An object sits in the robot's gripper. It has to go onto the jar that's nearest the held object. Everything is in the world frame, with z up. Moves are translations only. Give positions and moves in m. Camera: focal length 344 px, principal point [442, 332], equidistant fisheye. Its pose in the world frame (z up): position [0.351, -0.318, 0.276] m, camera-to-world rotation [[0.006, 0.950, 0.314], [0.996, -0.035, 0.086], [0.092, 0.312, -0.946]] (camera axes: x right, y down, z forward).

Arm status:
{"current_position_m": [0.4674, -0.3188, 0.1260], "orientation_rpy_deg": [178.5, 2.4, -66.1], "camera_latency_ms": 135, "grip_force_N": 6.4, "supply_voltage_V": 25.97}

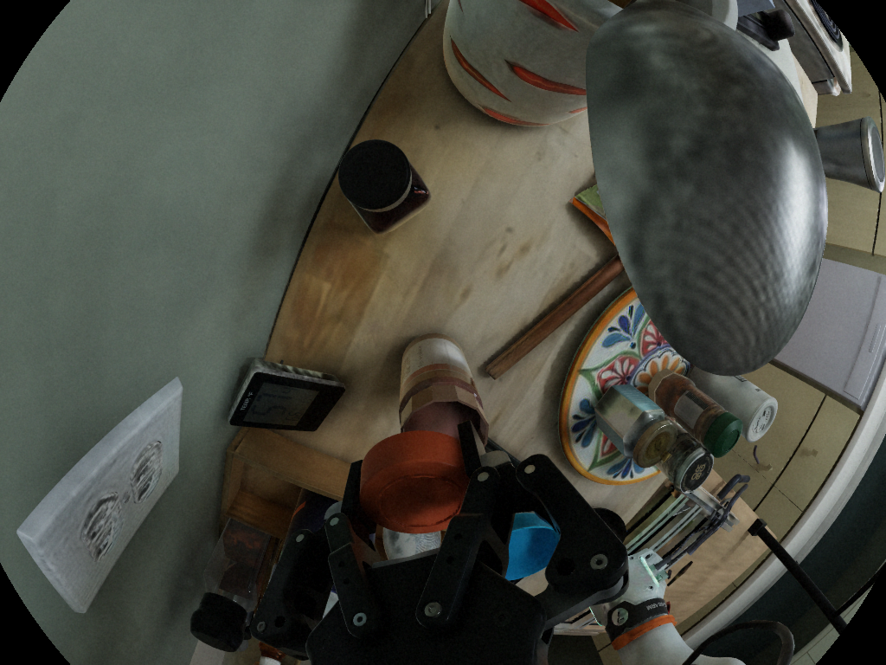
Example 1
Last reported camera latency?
135 ms

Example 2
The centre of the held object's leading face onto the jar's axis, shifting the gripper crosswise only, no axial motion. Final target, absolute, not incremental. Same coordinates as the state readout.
[0.4651, -0.3026, 0.1260]

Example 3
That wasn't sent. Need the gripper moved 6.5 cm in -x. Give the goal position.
[0.4024, -0.3188, 0.1260]
